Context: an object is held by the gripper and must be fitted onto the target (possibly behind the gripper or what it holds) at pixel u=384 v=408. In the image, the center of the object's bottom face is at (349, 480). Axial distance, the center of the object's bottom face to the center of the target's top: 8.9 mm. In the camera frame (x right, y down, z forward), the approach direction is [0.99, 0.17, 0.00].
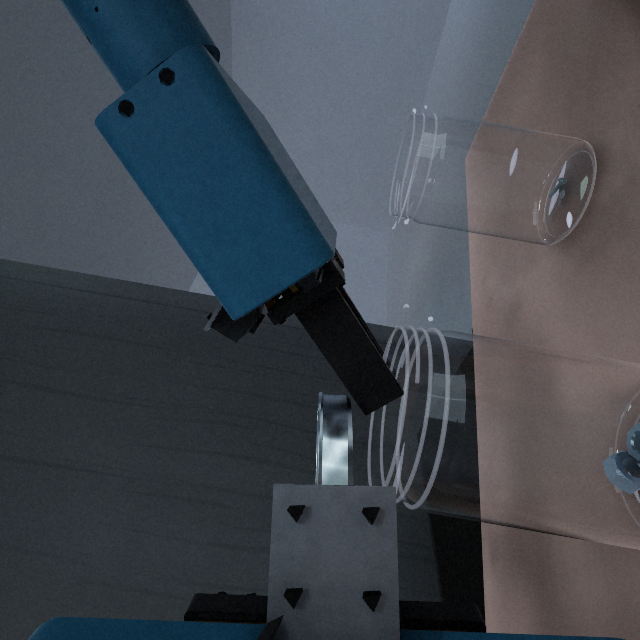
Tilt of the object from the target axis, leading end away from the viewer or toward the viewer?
Toward

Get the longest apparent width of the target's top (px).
175

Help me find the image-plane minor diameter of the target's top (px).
30

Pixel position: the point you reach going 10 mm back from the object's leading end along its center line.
(328, 479)

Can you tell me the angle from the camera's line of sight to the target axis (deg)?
80

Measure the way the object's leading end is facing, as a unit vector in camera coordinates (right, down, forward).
[1.00, 0.01, -0.03]

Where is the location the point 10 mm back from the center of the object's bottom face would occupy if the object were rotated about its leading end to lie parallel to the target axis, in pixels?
(329, 476)

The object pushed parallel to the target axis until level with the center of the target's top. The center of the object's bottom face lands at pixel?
(367, 483)

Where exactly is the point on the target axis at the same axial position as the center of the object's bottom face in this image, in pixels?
(365, 405)
